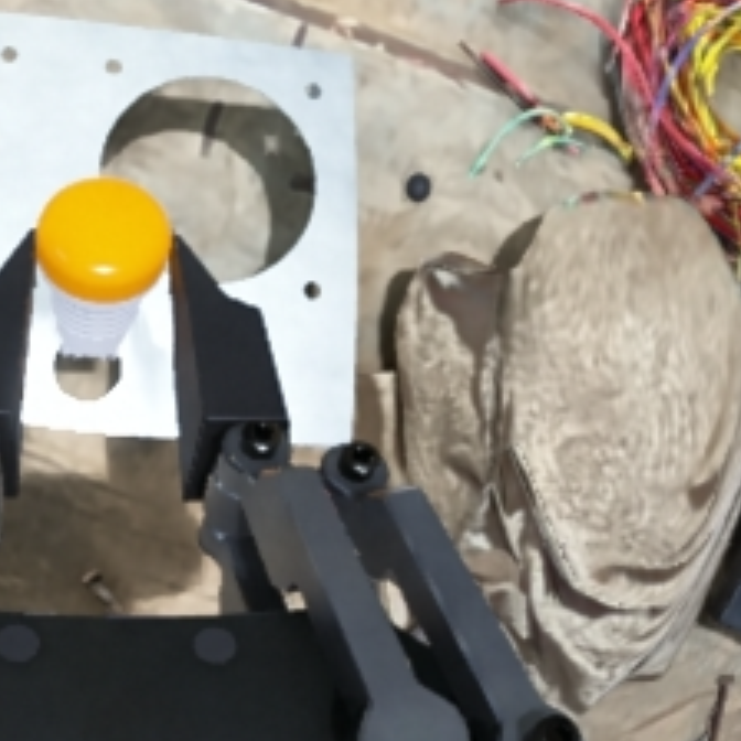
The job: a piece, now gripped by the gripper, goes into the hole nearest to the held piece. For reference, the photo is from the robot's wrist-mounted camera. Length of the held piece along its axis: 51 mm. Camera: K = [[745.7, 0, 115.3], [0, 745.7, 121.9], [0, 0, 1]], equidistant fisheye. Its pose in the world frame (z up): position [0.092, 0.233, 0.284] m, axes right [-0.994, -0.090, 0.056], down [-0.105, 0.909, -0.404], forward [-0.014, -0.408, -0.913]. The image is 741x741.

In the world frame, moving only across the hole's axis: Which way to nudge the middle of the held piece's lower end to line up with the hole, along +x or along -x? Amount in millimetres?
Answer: 0.2 mm -x
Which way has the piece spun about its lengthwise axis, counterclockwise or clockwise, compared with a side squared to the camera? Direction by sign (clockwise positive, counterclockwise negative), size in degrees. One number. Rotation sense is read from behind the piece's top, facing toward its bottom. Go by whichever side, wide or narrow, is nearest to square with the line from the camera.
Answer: -5
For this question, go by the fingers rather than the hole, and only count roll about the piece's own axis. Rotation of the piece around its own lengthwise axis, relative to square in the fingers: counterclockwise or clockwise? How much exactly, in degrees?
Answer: 0 deg
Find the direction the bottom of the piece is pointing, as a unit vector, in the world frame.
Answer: [0.00, 0.36, -0.93]
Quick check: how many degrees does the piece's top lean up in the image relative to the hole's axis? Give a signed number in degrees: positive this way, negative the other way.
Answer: +21
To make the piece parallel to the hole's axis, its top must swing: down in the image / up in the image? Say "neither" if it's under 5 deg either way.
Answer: Down
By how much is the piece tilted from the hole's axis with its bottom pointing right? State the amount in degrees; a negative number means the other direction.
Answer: -2
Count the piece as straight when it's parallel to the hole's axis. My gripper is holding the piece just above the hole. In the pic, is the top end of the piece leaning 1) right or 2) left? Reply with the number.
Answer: 1
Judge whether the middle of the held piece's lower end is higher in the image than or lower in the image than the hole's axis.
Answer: Higher
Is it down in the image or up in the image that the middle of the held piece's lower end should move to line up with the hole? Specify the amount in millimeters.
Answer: 4.0 mm down
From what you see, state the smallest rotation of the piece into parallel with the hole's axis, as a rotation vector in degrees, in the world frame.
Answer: [-21, 0, 0]
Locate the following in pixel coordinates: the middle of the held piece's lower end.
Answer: (90, 341)
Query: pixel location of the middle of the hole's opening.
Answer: (87, 368)
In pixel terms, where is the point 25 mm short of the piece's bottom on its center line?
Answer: (97, 288)
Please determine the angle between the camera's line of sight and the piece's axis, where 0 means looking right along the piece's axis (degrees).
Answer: 28
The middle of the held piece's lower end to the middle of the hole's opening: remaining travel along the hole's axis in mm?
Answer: Hard to tell when looking along the axis: roughly 30 to 54 mm. A side view would settle it.
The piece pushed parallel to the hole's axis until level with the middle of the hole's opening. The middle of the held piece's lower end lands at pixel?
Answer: (87, 355)
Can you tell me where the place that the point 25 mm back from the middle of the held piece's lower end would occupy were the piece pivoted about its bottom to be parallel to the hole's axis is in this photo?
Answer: (93, 327)
